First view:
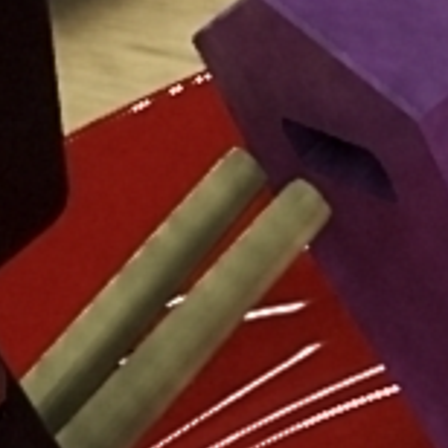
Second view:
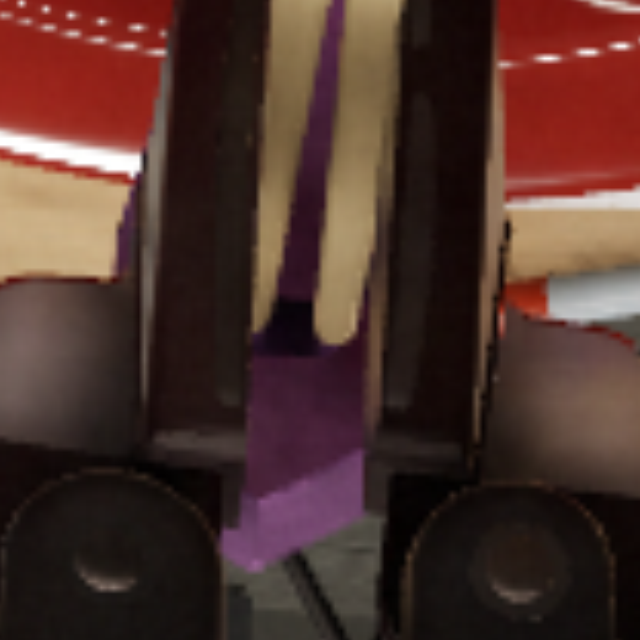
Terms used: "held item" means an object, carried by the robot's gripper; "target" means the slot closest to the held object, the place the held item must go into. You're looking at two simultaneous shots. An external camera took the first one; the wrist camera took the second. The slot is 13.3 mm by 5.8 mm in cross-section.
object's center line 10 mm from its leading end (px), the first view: [201, 272]
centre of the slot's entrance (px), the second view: [267, 325]
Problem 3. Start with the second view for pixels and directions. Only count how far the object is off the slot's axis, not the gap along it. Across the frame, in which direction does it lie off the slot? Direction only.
right
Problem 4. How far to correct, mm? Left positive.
2.2 mm
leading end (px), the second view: [292, 318]
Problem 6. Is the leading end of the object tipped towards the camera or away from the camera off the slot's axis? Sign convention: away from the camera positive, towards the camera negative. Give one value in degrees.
-10
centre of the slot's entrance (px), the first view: [338, 159]
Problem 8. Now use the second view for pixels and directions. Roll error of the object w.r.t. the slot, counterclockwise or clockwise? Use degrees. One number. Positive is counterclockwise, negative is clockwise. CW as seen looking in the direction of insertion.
-6
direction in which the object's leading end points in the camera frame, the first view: [0.62, -0.72, 0.30]
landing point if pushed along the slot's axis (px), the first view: [319, 148]
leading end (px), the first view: [282, 179]
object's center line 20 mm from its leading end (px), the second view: [309, 203]
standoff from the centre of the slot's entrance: 4.2 mm
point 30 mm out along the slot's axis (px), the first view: [58, 402]
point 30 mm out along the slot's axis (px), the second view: [281, 206]
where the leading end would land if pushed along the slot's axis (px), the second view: [290, 332]
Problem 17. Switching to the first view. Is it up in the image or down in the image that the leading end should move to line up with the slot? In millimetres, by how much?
1.7 mm down
